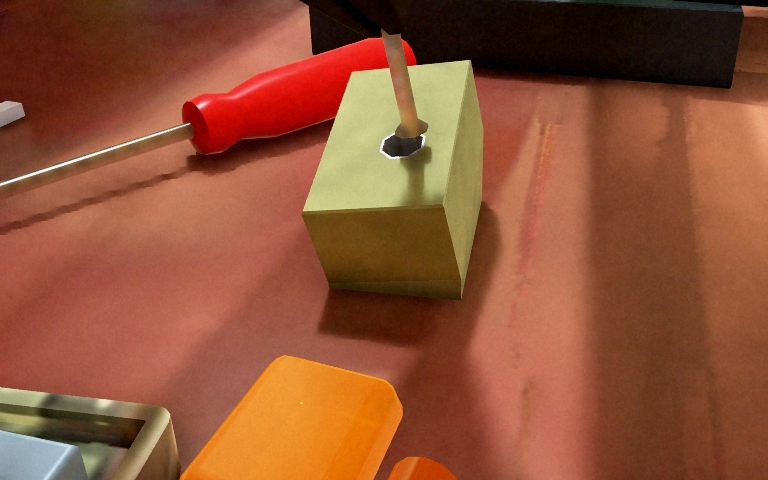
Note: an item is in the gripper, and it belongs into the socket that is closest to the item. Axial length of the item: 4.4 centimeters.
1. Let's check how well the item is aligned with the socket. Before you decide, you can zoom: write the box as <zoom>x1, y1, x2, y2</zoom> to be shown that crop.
<zoom>310, 0, 530, 220</zoom>
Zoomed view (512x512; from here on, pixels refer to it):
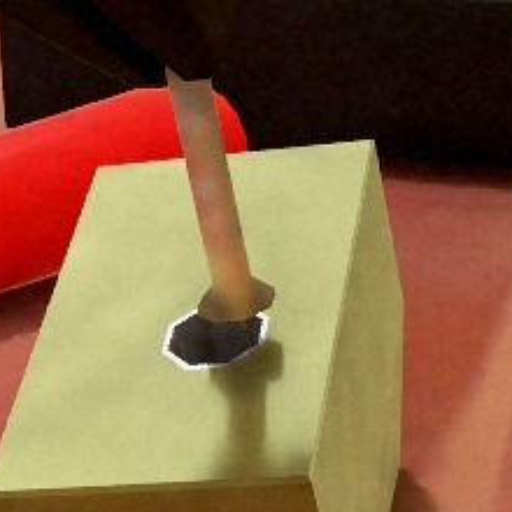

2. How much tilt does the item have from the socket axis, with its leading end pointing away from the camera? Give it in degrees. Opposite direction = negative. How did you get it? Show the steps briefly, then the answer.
Leading end at (238, 313)
20 mm back along its center line: (197, 120)
If it were straight, that would be at (195, 141)
The difference has a component of 24.6 px farther from the camera
At about 5.49 px/mm, that's 24.6 / 5.49 = 4.5 mm
Its rear end leans asin(4.5 / 20) = 13° that way, so its leading end points closer to the camera
So: -13

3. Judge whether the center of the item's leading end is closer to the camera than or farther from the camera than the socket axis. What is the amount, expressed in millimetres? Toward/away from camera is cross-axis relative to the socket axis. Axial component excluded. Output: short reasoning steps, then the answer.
Leading end at (238, 313), socket at (215, 334)
Gap along the axis ≈ 3.4 mm
Pushed straight in, it lands at (245, 339)
Its miss has a component of 12.6 px closer to the camera
Scale that way ≈ 5.86 px/mm
Offset = 12.6 / 5.86 = 2.2 mm
So: Closer, 2.2 mm

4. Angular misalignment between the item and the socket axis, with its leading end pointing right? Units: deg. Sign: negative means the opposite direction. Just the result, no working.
-2

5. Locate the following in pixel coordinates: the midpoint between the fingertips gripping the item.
(188, 30)

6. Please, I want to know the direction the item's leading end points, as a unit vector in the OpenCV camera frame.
[0.21, 0.85, 0.49]

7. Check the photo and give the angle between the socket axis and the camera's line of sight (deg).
54°
